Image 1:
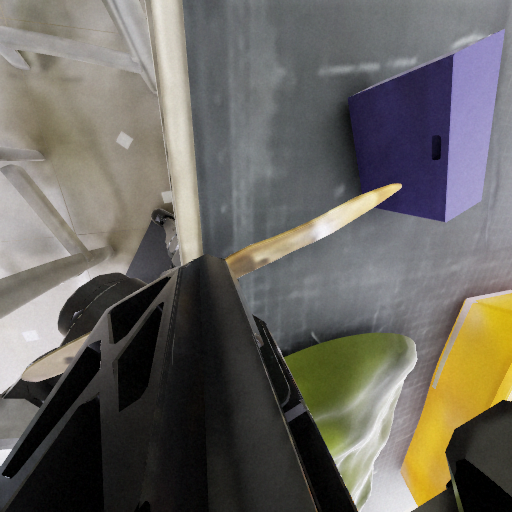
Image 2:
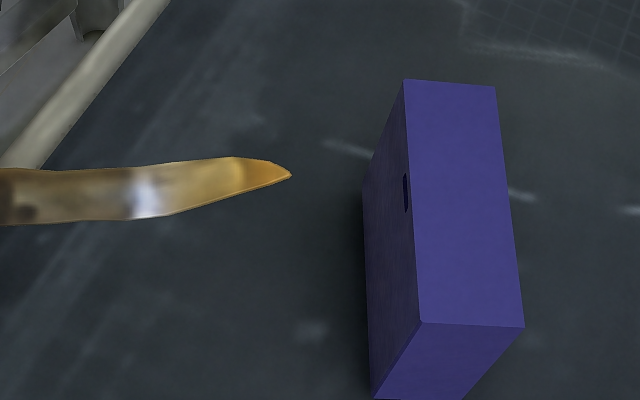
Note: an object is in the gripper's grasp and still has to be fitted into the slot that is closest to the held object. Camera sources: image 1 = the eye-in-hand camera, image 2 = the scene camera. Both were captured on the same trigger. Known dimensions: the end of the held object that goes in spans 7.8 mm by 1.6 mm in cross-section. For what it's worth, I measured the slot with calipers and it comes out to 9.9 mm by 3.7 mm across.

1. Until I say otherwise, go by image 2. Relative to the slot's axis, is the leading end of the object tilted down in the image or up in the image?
Up
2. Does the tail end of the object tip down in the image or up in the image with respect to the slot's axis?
Down
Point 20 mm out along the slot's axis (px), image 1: [398, 169]
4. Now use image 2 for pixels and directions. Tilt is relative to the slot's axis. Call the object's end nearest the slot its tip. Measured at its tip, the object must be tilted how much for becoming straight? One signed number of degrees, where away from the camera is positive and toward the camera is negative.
+7°
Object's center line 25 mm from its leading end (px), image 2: [177, 180]
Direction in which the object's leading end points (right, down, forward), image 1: [0.88, -0.46, -0.06]
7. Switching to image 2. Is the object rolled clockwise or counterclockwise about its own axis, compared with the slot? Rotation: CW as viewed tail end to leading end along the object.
Clockwise
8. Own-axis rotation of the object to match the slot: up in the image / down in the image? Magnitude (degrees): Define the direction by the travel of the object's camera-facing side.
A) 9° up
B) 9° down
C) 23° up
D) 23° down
C
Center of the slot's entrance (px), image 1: [436, 147]
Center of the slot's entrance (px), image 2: [405, 192]
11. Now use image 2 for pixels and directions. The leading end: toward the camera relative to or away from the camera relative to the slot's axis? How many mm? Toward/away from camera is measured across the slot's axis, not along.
8.2 mm toward
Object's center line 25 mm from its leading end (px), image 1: [340, 217]
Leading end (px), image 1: [402, 184]
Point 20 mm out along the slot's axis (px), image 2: [320, 186]
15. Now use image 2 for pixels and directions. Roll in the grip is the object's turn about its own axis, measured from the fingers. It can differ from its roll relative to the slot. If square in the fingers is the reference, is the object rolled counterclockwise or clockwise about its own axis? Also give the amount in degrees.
27° clockwise
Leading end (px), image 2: [291, 173]
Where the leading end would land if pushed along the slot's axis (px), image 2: [415, 182]
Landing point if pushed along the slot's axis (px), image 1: [459, 152]
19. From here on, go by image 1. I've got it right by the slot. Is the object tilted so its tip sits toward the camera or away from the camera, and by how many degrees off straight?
Tip toward the camera, 10°
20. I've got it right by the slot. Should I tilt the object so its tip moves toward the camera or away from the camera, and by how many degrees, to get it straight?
Tip away from the camera, 10°
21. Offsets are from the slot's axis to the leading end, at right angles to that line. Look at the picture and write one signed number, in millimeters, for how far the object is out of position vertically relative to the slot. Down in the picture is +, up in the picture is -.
+6.0 mm
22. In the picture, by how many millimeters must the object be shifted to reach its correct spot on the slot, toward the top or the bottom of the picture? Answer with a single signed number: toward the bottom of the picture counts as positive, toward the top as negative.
-6.0 mm
